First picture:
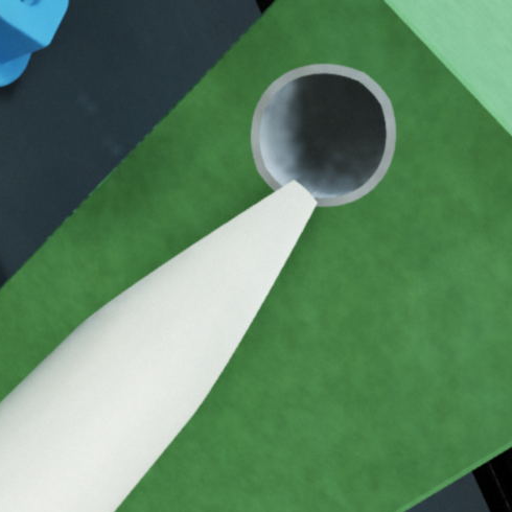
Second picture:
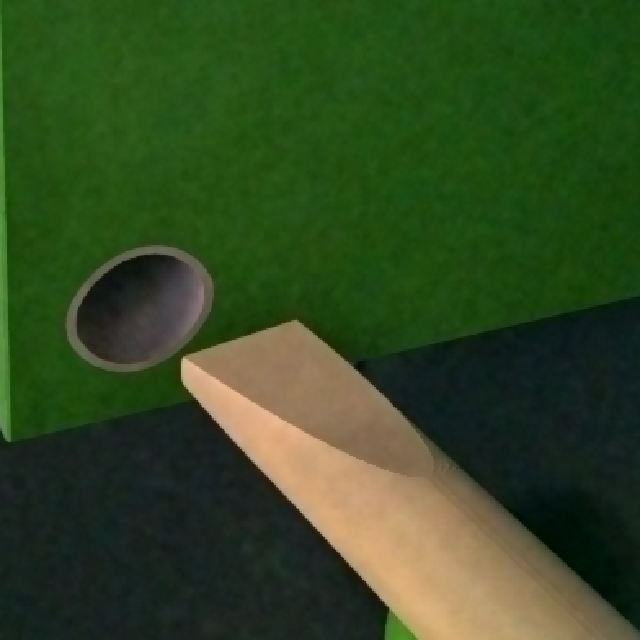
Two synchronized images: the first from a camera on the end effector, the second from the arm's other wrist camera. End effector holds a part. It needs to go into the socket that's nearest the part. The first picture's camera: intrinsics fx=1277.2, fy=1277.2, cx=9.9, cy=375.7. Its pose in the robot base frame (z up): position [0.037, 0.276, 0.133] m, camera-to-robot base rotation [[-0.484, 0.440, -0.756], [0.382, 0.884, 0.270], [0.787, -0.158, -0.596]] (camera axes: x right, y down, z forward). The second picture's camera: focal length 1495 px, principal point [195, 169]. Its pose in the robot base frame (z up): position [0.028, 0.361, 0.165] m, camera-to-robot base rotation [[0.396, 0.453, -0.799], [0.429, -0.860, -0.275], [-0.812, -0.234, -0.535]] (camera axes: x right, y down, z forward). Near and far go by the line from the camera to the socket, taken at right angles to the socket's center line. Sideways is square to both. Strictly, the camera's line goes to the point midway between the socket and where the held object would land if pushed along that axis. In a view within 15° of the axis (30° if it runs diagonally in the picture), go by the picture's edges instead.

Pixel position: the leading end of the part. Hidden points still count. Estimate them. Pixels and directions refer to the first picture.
[266, 227]

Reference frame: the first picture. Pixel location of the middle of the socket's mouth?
[321, 137]

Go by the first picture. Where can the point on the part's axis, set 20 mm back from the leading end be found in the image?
[179, 322]

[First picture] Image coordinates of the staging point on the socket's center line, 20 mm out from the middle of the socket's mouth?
[257, 200]

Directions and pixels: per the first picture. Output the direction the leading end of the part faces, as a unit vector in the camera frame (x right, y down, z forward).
[0.53, -0.50, 0.68]

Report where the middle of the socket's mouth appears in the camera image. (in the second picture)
[141, 309]

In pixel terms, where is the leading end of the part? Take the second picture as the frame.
[237, 348]

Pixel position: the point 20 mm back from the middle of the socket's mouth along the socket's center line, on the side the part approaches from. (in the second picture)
[219, 423]

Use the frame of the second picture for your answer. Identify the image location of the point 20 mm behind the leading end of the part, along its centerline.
[355, 465]

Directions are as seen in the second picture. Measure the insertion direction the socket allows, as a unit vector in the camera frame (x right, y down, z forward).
[-0.40, -0.45, 0.80]

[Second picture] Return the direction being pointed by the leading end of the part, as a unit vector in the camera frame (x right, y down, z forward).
[-0.49, -0.42, 0.76]

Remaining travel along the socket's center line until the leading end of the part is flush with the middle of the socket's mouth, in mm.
13 mm

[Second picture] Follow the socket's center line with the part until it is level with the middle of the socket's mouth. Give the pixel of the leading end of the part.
[184, 278]

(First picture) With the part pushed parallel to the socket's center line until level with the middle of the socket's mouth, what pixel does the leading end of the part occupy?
[307, 184]

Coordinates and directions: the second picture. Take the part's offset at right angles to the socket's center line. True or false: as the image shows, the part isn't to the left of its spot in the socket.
True

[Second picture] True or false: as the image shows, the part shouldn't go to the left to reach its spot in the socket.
False

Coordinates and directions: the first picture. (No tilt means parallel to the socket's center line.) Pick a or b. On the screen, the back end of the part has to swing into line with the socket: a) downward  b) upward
b

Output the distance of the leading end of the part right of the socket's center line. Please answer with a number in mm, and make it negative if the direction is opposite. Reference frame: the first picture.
-1

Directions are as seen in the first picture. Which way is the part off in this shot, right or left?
It's off to the left.
